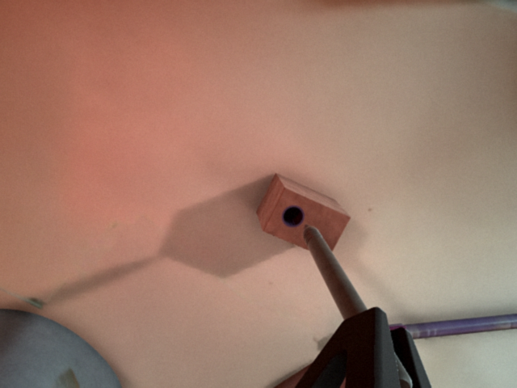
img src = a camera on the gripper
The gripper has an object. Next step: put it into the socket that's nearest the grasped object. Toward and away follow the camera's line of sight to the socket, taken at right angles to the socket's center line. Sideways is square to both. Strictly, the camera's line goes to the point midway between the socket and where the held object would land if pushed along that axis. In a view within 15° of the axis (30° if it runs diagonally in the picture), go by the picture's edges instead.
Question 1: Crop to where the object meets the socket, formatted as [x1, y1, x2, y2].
[250, 160, 350, 260]
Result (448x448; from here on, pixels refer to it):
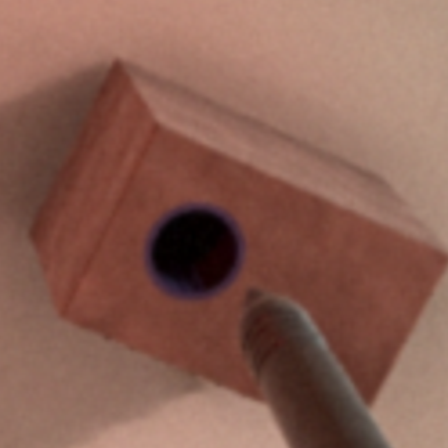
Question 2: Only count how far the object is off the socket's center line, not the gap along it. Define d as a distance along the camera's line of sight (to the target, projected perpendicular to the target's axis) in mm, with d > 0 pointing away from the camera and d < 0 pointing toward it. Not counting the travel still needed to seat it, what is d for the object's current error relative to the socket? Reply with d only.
4.5
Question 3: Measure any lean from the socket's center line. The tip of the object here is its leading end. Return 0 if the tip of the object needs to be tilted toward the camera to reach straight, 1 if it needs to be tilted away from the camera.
0
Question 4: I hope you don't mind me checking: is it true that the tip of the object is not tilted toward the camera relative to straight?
Yes
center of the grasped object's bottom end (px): x=250, y=290
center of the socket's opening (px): x=194, y=252
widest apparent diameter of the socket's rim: 87 px
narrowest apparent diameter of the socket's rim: 81 px
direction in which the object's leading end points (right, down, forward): [-0.06, -0.22, 0.97]
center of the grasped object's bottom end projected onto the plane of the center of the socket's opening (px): x=237, y=268
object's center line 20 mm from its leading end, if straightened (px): x=288, y=353
